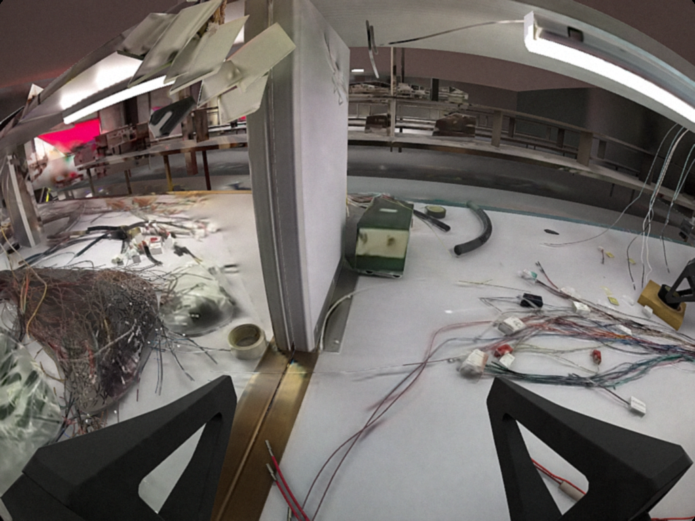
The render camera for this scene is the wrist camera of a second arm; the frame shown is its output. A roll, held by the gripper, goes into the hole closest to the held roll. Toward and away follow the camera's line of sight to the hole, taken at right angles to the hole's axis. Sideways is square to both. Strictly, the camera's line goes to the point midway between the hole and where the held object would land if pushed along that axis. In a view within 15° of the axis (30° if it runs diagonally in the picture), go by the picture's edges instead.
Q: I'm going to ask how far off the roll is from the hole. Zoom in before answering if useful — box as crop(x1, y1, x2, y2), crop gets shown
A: crop(595, 250, 695, 350)
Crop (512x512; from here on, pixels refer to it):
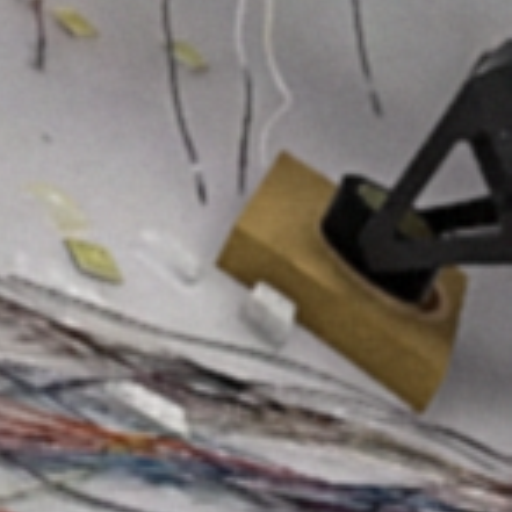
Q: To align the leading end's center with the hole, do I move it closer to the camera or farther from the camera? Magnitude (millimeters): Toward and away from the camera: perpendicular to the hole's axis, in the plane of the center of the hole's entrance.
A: Hard to tell from this view: probably between 4 mm farther and 21 mm farther. A closer look or another angle would help.
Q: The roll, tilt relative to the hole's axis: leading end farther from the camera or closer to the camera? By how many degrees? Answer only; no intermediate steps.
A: closer, 5 deg
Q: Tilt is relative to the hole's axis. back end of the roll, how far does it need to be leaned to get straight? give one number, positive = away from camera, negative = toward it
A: -5°
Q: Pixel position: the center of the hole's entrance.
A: (385, 265)
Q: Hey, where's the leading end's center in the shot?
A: (372, 261)
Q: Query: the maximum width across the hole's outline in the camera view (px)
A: 136 px
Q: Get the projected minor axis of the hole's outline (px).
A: 50 px
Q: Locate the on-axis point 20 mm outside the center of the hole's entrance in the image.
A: (407, 221)
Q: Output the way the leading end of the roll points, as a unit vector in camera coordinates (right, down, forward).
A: [-0.08, 0.87, 0.48]
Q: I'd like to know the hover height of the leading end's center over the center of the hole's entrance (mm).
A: 2 mm
